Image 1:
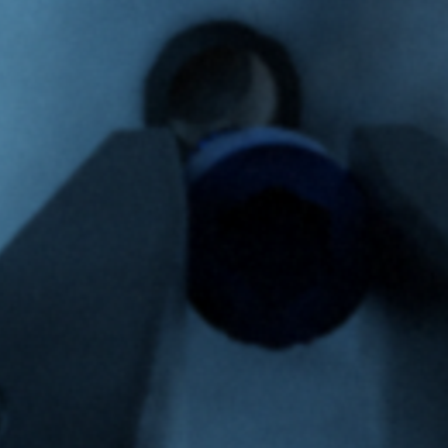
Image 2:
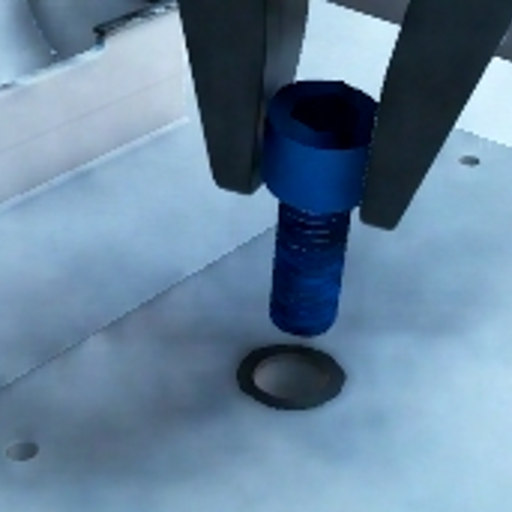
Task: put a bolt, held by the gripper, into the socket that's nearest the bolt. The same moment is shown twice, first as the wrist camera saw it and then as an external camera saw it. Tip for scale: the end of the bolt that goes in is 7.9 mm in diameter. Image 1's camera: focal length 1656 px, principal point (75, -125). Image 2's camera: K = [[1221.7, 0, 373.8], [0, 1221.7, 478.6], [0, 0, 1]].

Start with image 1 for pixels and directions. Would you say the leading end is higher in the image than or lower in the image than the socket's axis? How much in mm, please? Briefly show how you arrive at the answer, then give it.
Leading end at (235, 177), socket at (222, 101)
Gap along the axis ≈ 5.3 mm
Pushed straight in, it lands at (222, 158)
Its miss has a component of 57.5 px toward the bottom of the picture
Scale that way ≈ 12.36 px/mm
Offset = 57.5 / 12.36 = 4.7 mm
Answer: 4.7 mm lower
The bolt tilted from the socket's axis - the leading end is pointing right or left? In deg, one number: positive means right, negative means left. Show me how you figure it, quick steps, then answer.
Leading end at (235, 177)
20 mm back along its center line: (262, 223)
If it were straight, that would be at (295, 266)
The difference has a component of 32.3 px left
At about 15.35 px/mm, that's 32.3 / 15.35 = 2.1 mm
Its rear end leans asin(2.1 / 20) = 6° that way, so its leading end points right
Answer: 6
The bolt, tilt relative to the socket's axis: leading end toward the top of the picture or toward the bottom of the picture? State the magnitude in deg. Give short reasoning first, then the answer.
Leading end at (235, 177)
20 mm back along its center line: (262, 223)
If it were straight, that would be at (295, 266)
The difference has a component of 42.4 px toward the top of the picture
At about 15.15 px/mm, that's 42.4 / 15.15 = 2.8 mm
Its rear end leans asin(2.8 / 20) = 8° that way, so its leading end points toward the bottom of the picture
Answer: 8 degrees down
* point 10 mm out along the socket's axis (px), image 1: (248, 133)
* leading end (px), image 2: (302, 316)
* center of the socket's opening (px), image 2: (291, 375)
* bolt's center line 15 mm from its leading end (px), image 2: (314, 214)
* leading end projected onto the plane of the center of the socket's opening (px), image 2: (301, 353)
